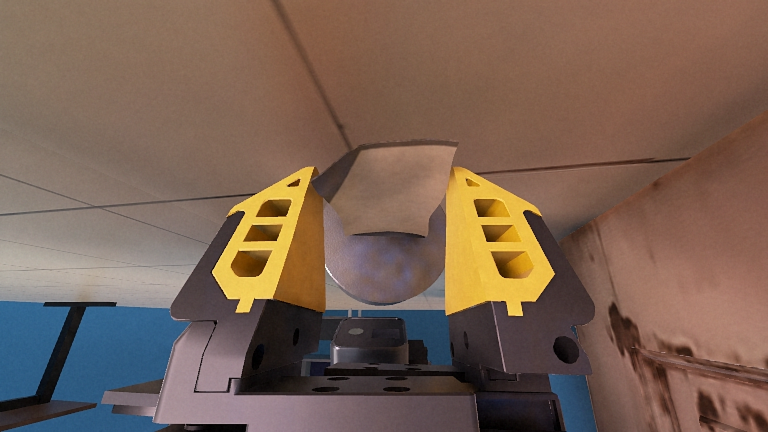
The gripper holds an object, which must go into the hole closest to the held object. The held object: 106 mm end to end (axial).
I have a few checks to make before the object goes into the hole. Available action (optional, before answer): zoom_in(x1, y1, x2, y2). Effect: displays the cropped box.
zoom_in(310, 110, 480, 280)
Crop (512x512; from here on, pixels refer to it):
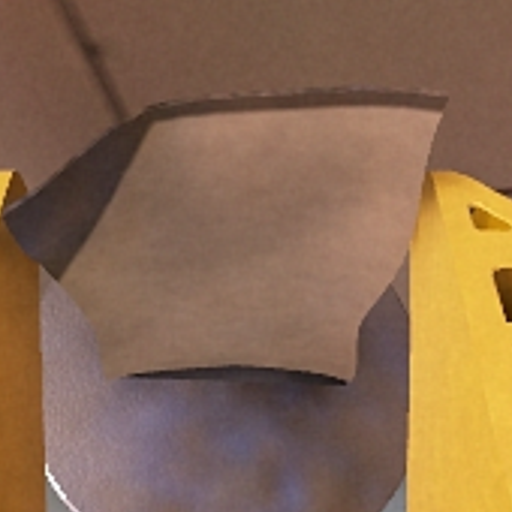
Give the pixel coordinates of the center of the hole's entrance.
[227, 369]
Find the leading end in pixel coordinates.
[228, 372]
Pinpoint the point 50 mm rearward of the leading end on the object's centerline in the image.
[230, 289]
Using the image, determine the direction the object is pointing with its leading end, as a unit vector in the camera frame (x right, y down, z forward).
[0.00, 0.35, 0.94]
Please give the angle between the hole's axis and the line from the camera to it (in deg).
18°
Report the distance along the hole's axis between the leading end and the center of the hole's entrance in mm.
4.7 mm
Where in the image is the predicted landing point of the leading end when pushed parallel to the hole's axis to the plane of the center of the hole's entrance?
[226, 378]
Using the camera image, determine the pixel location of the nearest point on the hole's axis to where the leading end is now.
[229, 363]
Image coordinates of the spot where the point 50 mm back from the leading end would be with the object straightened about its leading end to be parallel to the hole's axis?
[256, 287]
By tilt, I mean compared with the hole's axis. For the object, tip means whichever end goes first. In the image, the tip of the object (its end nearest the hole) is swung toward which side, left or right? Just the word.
right
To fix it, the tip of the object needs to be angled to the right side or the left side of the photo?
It needs to be angled to the left side.
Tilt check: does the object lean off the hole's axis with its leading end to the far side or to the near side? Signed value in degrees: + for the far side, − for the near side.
2
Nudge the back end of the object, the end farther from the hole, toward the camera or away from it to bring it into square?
Away from it
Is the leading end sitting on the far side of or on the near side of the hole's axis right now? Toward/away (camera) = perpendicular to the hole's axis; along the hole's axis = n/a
near side
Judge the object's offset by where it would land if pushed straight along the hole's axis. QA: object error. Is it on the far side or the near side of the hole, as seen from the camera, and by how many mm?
Near side, 2.3 mm
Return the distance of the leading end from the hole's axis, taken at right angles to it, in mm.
2.3 mm
